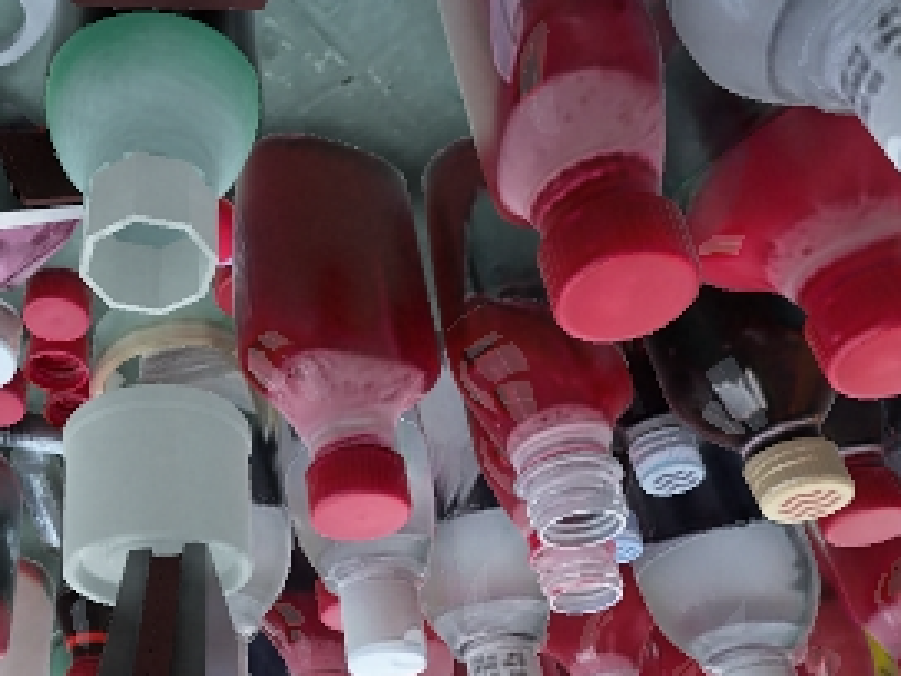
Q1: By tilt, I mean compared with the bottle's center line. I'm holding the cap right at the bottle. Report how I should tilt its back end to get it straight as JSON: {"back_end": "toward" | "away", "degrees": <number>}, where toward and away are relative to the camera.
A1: {"back_end": "toward", "degrees": 3}
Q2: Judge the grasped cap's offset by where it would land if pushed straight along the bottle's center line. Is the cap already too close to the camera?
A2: No
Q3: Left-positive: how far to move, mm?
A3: 2 mm
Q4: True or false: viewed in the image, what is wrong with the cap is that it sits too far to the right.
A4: True
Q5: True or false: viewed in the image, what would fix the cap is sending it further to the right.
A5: False
